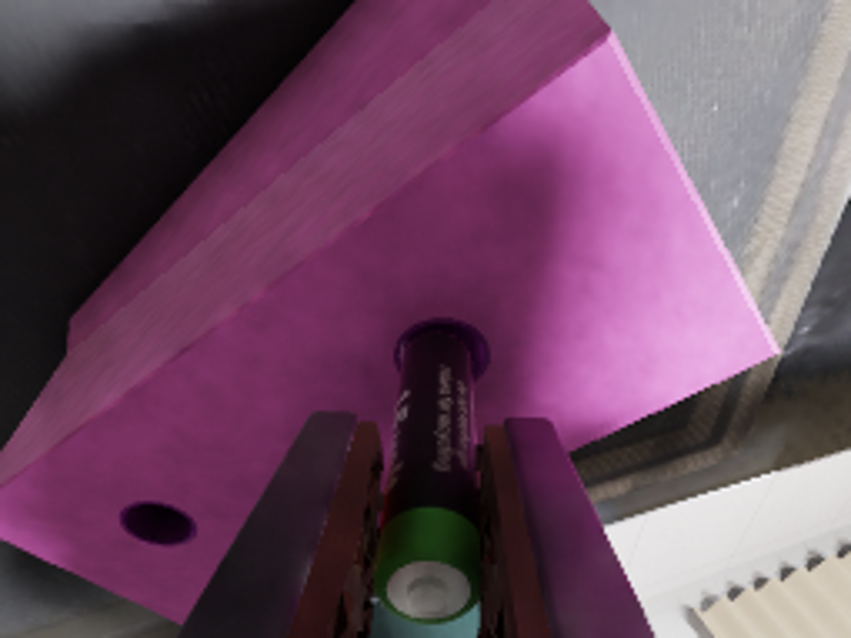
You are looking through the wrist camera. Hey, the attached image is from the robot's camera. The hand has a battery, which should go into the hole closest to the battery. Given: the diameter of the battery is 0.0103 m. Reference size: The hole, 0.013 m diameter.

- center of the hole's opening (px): (442, 356)
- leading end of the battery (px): (436, 360)
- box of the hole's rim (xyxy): [399, 322, 484, 388]
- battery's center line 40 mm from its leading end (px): (429, 564)
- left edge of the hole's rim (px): (399, 357)
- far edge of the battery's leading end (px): (436, 390)
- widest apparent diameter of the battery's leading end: 69 px
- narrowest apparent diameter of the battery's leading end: 60 px
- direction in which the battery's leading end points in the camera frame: [0.01, -0.51, 0.86]
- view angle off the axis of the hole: 39°
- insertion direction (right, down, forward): [-0.01, -0.66, 0.75]
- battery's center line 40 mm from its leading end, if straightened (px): (438, 610)
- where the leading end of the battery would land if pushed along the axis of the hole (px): (436, 348)
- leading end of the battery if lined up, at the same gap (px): (442, 369)
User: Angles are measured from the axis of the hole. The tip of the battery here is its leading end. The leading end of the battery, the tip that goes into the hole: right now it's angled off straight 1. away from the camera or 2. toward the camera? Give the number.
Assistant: 1
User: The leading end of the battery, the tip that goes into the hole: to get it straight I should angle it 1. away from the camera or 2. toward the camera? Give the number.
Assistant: 2
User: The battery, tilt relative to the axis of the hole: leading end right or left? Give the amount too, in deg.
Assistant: right, 1°
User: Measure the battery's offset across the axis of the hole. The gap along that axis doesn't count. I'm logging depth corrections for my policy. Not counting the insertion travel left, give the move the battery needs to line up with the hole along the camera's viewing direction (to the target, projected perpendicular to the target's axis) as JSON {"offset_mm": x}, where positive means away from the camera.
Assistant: {"offset_mm": 1.7}
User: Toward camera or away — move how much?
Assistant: 1.7 mm away from the camera.
